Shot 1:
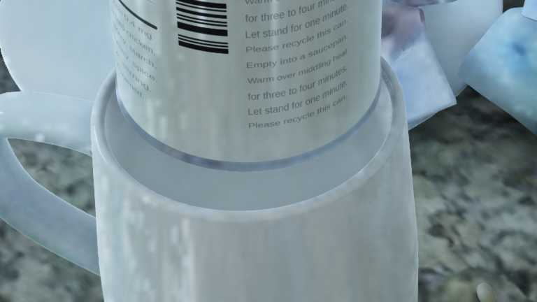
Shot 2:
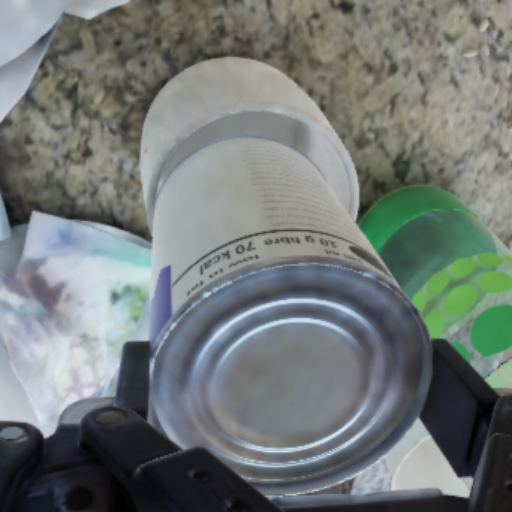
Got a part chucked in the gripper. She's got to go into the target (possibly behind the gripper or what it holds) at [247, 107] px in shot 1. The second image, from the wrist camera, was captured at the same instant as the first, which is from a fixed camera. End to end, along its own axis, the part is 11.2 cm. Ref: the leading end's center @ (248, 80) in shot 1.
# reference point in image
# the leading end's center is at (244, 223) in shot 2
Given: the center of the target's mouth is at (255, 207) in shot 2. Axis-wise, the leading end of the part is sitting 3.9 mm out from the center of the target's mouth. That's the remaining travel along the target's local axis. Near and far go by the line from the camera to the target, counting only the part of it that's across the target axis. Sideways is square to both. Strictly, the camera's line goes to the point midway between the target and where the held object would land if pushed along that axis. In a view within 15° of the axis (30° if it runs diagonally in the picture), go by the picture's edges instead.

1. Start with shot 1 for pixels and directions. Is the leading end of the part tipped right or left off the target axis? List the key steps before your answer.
Leading end at (248, 80)
20 mm back along its center line: (246, 25)
If it were straight, that would be at (244, 24)
The difference has a component of 2.1 px right
At about 3.64 px/mm, that's 2.1 / 3.64 = 0.6 mm
Its back end leans asin(0.6 / 20) = 2° that way, so its leading end points left
=> Left
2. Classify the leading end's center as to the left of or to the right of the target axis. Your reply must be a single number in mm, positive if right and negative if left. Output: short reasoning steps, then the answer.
Leading end at (248, 80), target at (247, 107)
Gap along the axis ≈ 3.9 mm
Pushed straight in, it lands at (249, 90)
Its miss has a component of 3.1 px right
Scale that way ≈ 3.54 px/mm
Offset = 3.1 / 3.54 = 0.9 mm
=> 0.9
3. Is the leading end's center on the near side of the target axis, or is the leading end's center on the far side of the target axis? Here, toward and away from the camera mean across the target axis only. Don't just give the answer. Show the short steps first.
Shot 1: leading end at (248, 80), target at (247, 107)
Shot 2: leading end at (244, 223), target at (255, 207)
Let g be the gap along the axis, d the offset away from shot 1's camera, and s the offset to the right in shot 1
s ≈ 0.9 mm
In shot 1 it looks 7.7 mm out along the axis: 0.75 g + 0.66 d = 7.7
In shot 2 it looks -6.5 mm across the axis (right is positive): -0.83 d - 0.56 s = -6.5
Solving: g = 3.9 mm, d = 7.2 mm
=> Far side
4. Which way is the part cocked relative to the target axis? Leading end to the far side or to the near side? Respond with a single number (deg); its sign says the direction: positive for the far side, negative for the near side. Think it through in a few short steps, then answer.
Leading end at (248, 80)
20 mm back along its center line: (246, 25)
If it were straight, that would be at (244, 24)
The difference has a component of 0.8 px to the near side
At about 2.28 px/mm, that's 0.8 / 2.28 = 0.4 mm
Its back end leans asin(0.4 / 20) = 1° that way, so its leading end points to the far side
=> 1
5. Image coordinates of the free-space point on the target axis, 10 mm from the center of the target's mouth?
(245, 80)
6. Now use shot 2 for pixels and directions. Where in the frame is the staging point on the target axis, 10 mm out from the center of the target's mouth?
(259, 217)
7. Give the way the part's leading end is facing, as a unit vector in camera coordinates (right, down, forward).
[-0.01, -0.53, 0.85]
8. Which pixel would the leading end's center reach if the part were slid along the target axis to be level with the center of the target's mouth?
(243, 220)
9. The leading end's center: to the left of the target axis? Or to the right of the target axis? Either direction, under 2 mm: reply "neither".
Left
